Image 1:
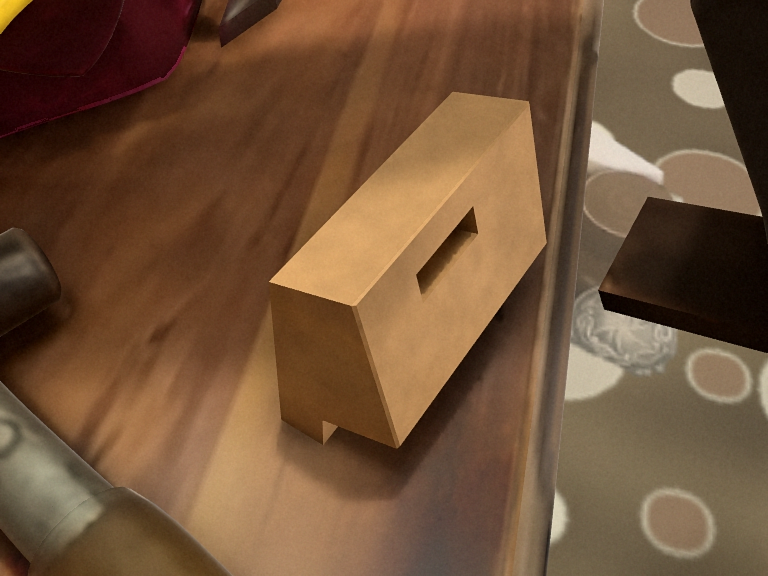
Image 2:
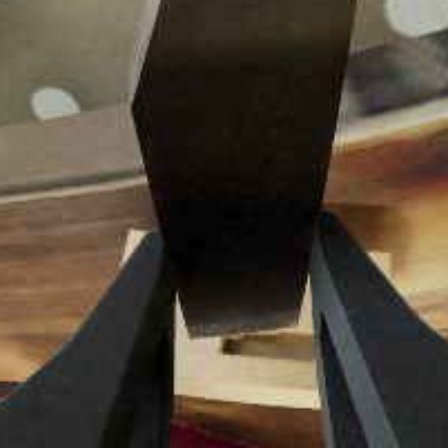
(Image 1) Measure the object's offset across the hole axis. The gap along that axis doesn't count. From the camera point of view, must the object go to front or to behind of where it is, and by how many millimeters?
To behind, 1.0 mm

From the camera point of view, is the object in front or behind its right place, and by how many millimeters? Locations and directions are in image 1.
In front, 1.0 mm

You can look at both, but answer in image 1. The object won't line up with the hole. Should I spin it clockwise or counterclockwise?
Spin it 15° clockwise.

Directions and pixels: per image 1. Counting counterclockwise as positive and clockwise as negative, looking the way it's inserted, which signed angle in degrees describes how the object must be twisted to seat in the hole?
-15°

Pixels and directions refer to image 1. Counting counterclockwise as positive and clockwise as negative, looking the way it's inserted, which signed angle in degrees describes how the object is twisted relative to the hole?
15°

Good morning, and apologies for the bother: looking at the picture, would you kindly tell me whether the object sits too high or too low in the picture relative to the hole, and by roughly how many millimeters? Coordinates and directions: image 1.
Too high, by 7.2 mm

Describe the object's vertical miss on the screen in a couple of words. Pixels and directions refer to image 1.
Too far up

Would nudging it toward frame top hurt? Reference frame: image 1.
Yes
